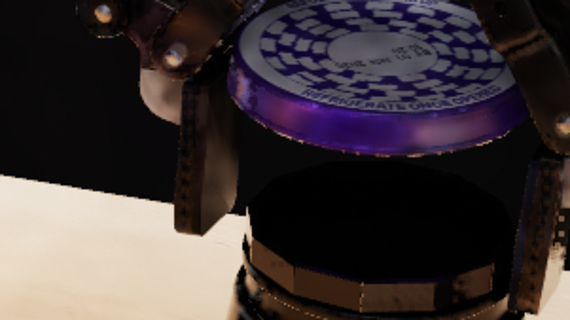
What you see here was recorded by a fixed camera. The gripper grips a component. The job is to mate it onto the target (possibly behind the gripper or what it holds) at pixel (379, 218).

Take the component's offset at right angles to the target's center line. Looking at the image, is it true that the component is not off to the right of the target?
Yes

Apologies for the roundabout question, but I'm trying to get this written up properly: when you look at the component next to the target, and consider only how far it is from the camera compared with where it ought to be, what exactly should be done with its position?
Move it closer to the camera

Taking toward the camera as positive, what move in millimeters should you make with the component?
5.7 mm

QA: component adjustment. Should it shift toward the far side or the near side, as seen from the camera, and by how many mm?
Near side, 5.7 mm
